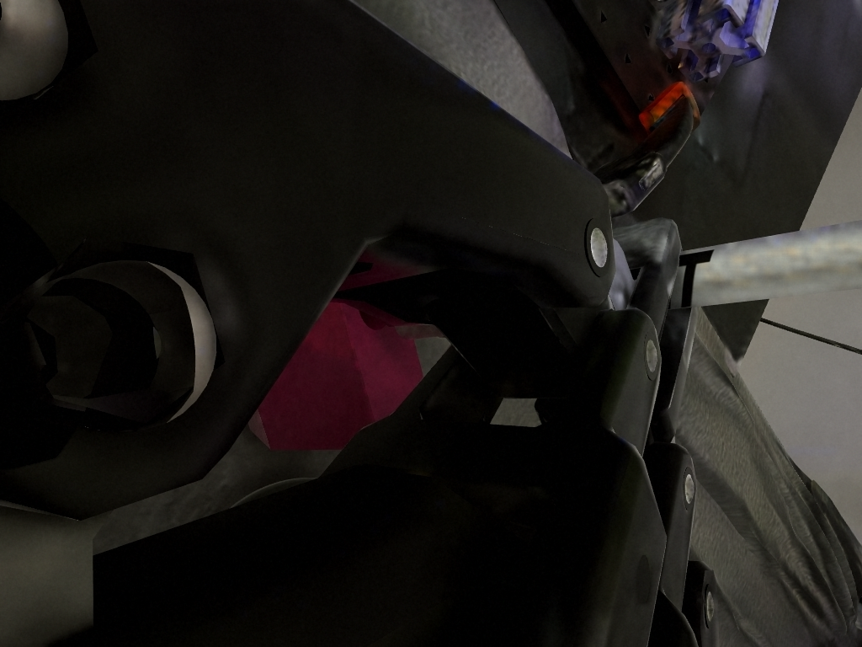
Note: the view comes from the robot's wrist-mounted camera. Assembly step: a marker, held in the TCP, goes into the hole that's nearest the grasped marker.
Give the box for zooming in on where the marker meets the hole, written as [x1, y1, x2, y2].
[300, 240, 440, 380]
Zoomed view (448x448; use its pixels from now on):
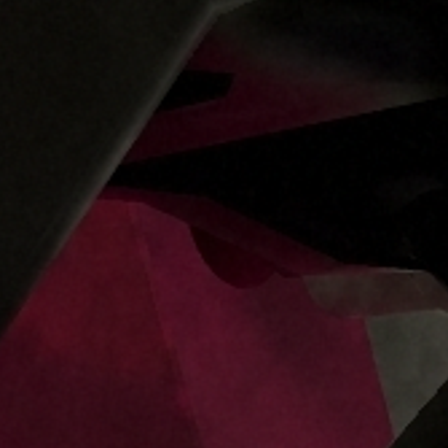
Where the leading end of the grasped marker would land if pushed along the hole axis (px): (254, 264)
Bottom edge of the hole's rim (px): (252, 288)
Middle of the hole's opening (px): (237, 207)
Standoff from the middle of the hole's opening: 2.3 mm
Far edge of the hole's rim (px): (284, 200)
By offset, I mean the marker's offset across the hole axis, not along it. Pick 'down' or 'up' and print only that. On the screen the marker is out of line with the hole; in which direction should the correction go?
up
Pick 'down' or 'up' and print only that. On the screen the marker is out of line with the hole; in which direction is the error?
down
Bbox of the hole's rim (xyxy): [184, 127, 286, 288]
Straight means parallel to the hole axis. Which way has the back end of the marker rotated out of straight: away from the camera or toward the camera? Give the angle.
Toward the camera, 5°
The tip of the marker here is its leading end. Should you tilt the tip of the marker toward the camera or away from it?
toward
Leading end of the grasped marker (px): (275, 261)
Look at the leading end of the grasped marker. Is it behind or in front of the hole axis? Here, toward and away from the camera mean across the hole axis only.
Behind
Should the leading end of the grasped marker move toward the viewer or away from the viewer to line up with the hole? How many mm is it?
Toward, 0.9 mm
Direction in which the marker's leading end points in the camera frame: [-0.80, 0.10, 0.60]
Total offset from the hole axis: 5.3 mm
